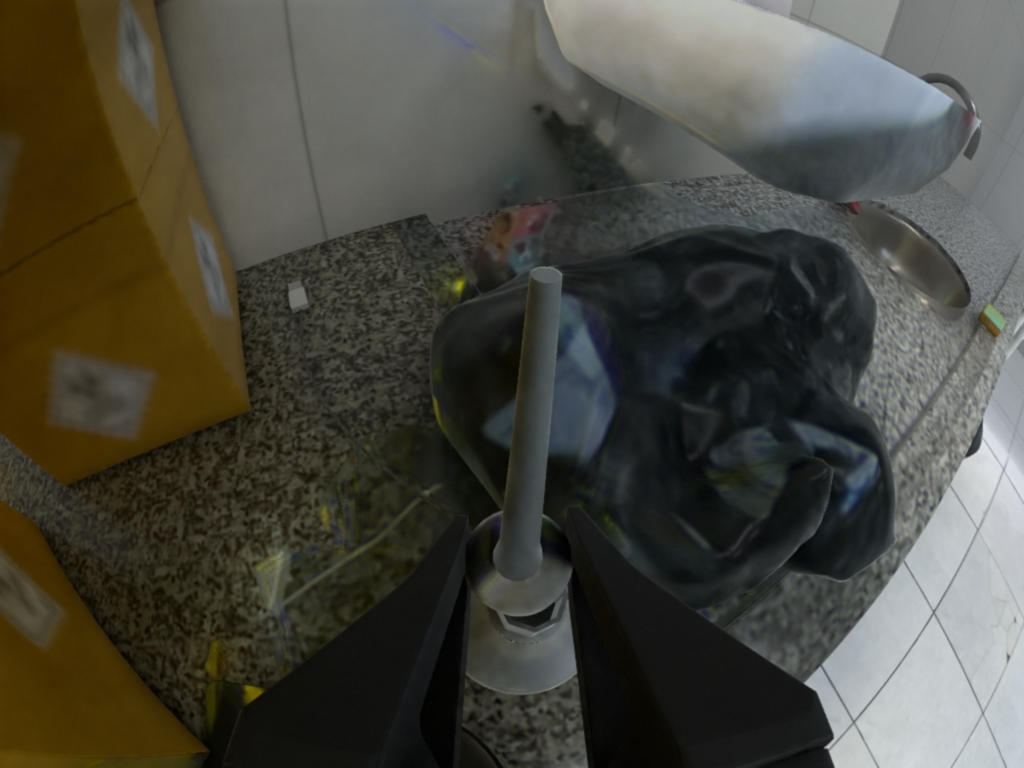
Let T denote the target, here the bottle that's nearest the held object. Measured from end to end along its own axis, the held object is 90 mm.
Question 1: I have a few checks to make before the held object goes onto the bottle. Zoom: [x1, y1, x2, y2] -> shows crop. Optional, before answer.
[410, 370, 720, 680]
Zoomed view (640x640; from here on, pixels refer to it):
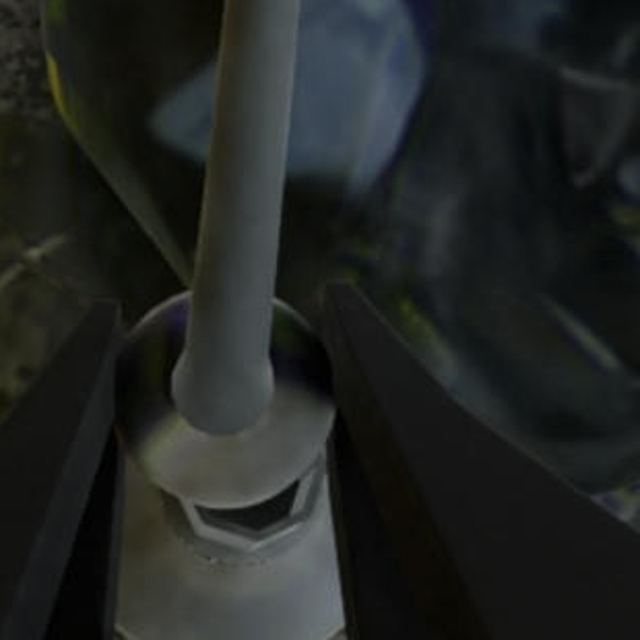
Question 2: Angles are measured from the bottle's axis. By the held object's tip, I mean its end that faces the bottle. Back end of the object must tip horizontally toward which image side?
Right
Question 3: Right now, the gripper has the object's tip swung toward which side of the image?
Right
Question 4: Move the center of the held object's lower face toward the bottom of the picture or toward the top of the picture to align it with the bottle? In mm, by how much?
6 mm down
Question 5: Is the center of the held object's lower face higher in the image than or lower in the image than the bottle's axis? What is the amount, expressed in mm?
6 mm higher
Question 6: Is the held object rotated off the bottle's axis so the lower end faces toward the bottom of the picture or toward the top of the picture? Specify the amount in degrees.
7° up
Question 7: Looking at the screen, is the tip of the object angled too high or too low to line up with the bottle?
Too high
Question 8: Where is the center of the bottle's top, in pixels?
[253, 470]
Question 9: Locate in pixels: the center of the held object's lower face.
[224, 413]
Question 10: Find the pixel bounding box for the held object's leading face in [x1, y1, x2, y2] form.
[127, 319, 322, 508]
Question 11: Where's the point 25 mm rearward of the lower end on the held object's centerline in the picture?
[222, 385]
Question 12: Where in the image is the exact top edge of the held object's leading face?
[224, 319]
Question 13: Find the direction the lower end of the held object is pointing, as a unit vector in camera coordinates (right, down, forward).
[0.02, 0.50, 0.87]
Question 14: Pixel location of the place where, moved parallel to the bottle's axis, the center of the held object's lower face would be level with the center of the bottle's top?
[220, 424]
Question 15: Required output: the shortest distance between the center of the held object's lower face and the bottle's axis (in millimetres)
8
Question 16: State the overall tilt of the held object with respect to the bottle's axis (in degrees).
9
